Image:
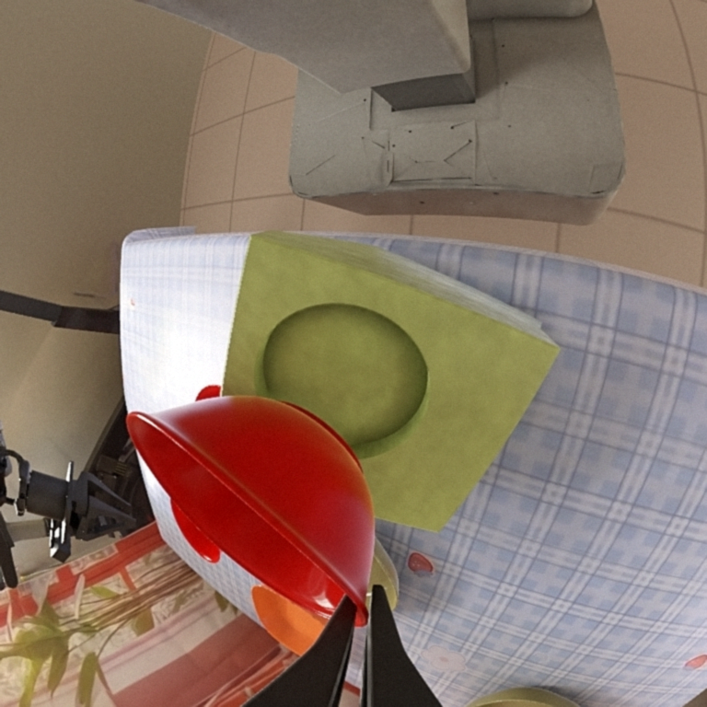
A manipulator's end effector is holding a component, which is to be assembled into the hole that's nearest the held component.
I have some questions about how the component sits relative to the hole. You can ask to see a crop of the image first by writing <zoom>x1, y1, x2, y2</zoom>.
<zoom>80, 240, 470, 630</zoom>
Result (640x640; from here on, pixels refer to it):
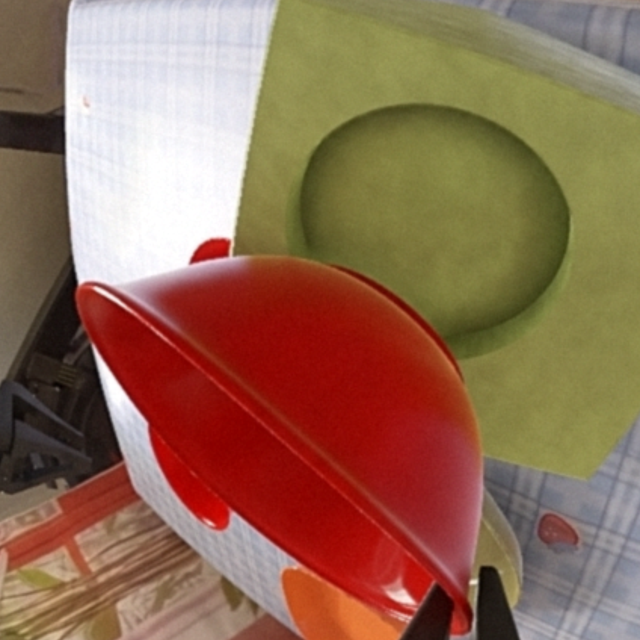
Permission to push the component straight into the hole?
Not yet. Swing the component's rear end 20 deg to the right and 18 deg nearer to the camera, pivoting on its leading end. Shift the component 5 mm to the right and 21 mm nearer to the camera. Then push it straight in.
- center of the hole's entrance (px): [424, 247]
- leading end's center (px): [372, 349]
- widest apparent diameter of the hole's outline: 292 px
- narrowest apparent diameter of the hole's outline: 253 px
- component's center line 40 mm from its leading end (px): [270, 464]
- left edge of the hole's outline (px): [286, 200]
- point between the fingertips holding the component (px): [466, 584]
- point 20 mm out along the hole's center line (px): [412, 289]
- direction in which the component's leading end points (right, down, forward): [0.51, -0.50, 0.70]
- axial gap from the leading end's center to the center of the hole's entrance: 22 mm
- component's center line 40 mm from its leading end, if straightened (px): [331, 470]
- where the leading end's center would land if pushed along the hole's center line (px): [389, 301]
